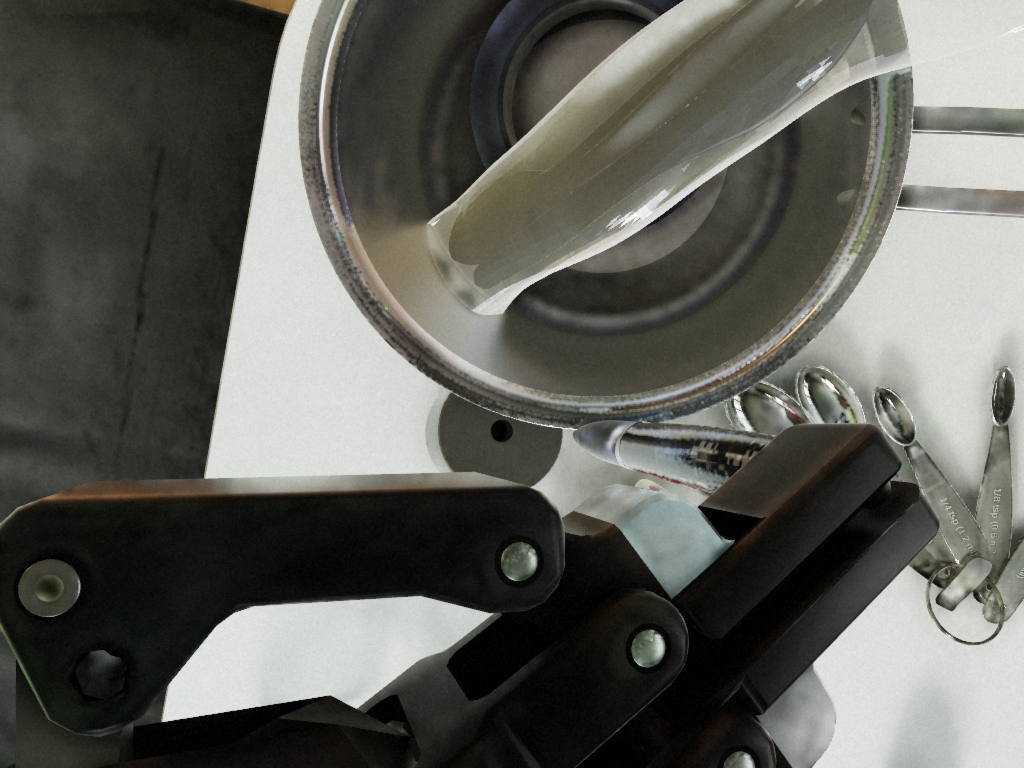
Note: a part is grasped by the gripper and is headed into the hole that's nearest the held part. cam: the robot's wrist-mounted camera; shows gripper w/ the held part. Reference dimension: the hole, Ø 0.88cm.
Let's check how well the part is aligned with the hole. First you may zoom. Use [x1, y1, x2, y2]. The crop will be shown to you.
[450, 360, 630, 540]
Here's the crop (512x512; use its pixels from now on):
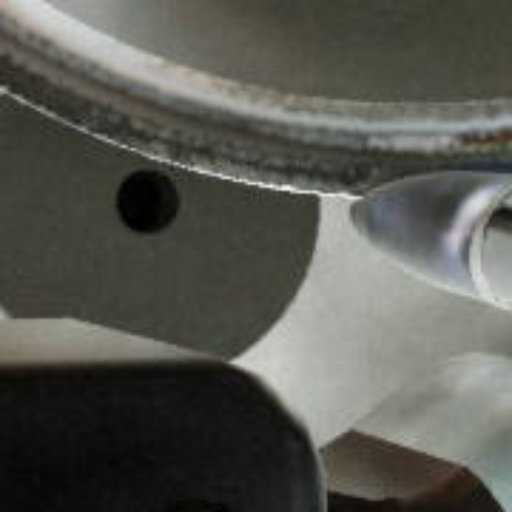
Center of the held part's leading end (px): [363, 213]
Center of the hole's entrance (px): [147, 201]
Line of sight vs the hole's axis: 14 degrees
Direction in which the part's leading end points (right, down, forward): [-0.21, 0.01, 0.98]
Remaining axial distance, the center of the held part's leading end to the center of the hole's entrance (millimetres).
Unclear from nearly end-on: about 49 to 82 mm. A look from the side would help.
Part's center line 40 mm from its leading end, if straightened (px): [506, 203]
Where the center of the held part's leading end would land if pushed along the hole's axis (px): [187, 226]
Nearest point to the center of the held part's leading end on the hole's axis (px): [313, 181]
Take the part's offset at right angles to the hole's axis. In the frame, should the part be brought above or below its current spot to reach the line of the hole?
Above
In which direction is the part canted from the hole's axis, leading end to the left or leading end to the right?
Right
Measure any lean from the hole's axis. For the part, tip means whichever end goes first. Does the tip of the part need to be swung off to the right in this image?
No.
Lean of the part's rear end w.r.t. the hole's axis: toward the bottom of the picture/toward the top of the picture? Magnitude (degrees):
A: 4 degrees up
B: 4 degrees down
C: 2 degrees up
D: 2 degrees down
B
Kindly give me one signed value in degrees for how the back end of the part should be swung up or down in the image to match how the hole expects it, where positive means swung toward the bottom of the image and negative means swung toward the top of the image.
-4°
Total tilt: 5 degrees
